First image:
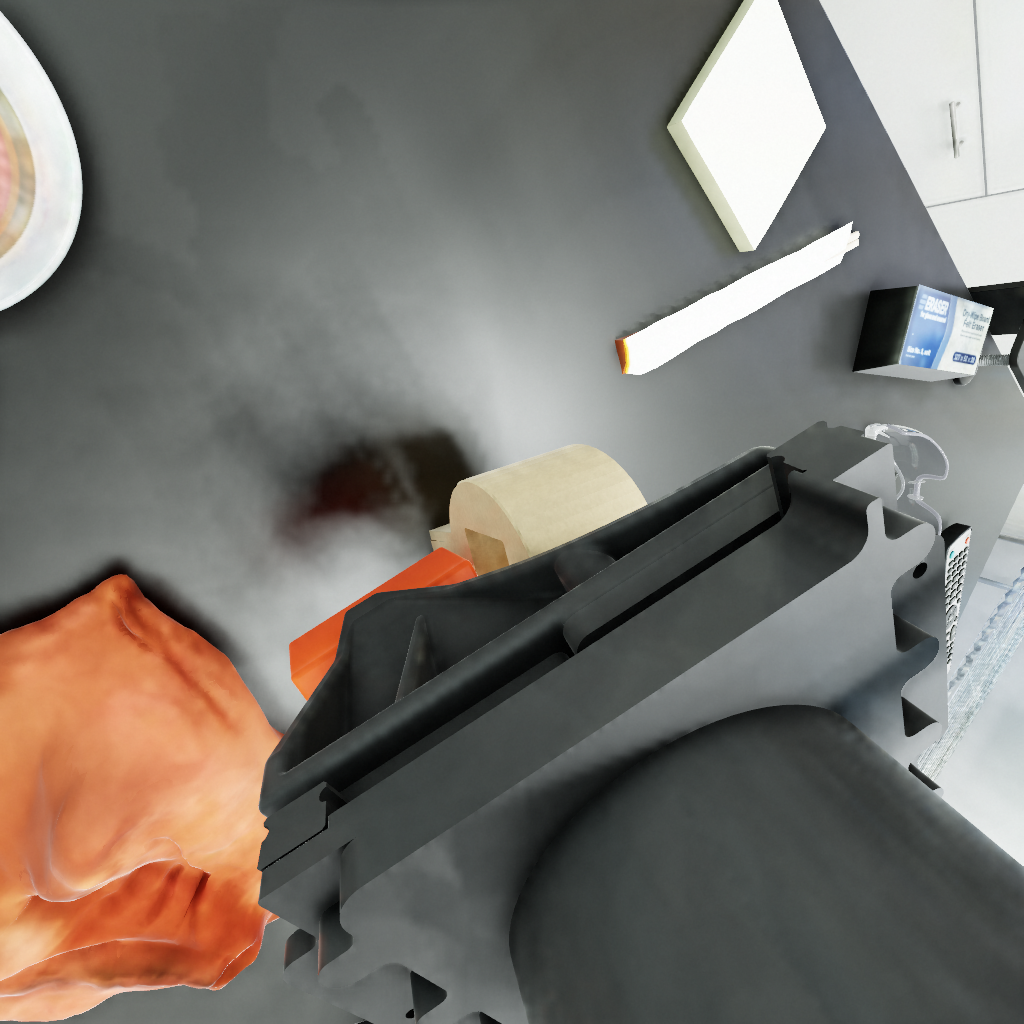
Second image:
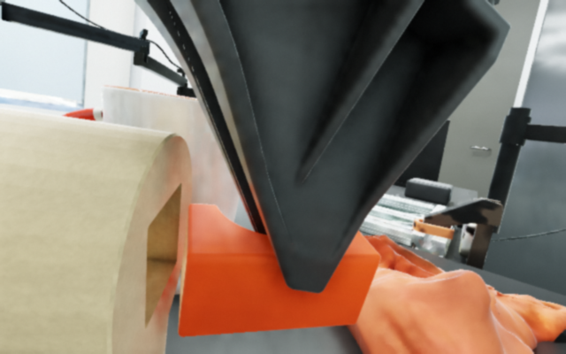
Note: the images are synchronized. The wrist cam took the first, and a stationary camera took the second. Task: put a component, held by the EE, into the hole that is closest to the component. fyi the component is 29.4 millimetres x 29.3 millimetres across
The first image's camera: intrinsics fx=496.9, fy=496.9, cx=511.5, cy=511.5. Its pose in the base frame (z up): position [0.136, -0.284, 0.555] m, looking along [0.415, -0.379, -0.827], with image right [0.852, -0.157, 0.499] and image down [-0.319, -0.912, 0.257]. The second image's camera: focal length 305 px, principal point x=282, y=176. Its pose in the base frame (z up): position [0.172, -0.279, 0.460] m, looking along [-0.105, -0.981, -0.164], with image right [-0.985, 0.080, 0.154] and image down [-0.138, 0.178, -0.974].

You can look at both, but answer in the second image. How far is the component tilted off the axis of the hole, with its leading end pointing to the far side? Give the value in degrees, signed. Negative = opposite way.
-11

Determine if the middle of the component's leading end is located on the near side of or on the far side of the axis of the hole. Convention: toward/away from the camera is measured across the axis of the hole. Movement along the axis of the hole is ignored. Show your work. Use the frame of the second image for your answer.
The second image: leading end at x=183, y=264, hole at x=165, y=248
The first image: leading end at x=474, y=586, hole at x=493, y=576
Let g be the gap along the axis, d the offset away from the second image's camera, and s the offset downward in the second image
s ≈ 4.2 mm
In the second image it looks 6.3 mm out along the axis: 0.98 g + 0.22 d = 6.3
In the first image it looks 0.7 mm across the axis (down is positive): 0.54 d - 0.84 s = 0.7
Solving: g = 4.7 mm, d = 7.8 mm
Answer: Far side
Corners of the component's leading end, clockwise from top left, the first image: x=441, y=545, x=469, y=559, x=510, y=632, x=477, y=609
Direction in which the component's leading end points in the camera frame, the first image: [0.79, -0.51, 0.33]
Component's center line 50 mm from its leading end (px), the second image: x=326, y=264
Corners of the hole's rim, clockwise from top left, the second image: x=181, y=181, x=176, y=261, x=144, y=331, x=147, y=227
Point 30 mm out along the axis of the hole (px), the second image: x=266, y=259
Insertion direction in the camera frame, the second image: [-0.98, -0.14, -0.11]
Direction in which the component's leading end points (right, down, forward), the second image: [-0.94, -0.09, -0.32]
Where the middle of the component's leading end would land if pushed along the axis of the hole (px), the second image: x=168, y=263
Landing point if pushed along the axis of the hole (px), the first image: x=486, y=581

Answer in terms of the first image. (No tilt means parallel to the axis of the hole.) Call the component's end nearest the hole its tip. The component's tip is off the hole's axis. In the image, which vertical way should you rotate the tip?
Down

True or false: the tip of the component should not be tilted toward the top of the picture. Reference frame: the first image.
True

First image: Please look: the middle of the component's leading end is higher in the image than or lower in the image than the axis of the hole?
Lower
